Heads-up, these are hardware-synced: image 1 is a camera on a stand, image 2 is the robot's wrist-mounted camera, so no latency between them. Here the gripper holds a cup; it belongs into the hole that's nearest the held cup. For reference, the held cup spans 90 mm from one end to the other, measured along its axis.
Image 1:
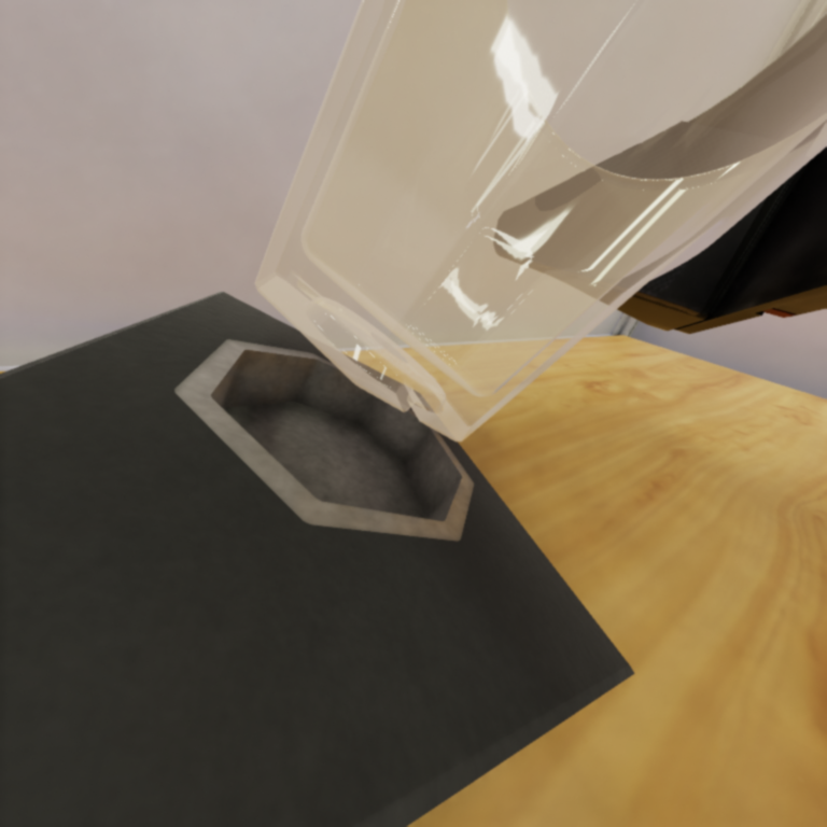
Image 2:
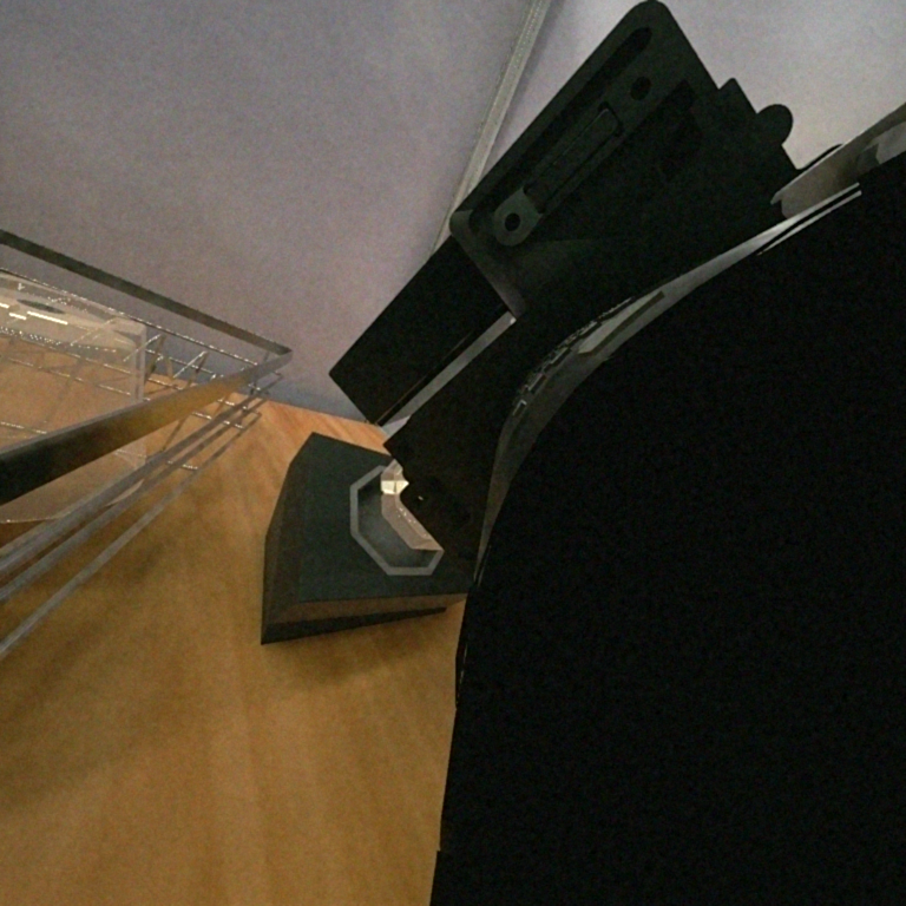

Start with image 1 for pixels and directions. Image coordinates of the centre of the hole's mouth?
[363, 418]
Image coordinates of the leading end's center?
[381, 358]
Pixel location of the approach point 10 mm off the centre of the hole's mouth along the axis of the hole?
[380, 391]
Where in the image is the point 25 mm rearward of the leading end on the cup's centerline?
[439, 280]
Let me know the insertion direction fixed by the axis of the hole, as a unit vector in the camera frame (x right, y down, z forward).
[-0.55, 0.79, 0.28]
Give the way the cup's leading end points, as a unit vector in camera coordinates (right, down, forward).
[-0.63, 0.73, 0.26]
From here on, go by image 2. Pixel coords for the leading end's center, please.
[423, 501]
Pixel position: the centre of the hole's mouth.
[403, 517]
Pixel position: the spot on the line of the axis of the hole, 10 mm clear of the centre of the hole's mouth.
[412, 510]
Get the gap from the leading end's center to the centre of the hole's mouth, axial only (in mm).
17.6
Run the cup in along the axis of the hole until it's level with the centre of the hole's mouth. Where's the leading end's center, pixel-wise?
[407, 513]
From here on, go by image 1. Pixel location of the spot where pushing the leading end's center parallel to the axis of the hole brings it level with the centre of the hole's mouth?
[351, 408]
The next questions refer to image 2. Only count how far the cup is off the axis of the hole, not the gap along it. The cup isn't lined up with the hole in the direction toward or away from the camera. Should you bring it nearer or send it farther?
Nearer
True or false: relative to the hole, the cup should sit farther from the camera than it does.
False
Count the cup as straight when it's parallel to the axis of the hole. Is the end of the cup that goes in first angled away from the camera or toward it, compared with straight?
away
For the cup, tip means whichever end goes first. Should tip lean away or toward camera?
toward
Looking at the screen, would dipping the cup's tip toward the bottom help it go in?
Yes
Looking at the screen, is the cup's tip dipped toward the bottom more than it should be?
No
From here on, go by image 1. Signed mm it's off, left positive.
4.5 mm
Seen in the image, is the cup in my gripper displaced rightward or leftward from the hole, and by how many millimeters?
Leftward, 4.5 mm
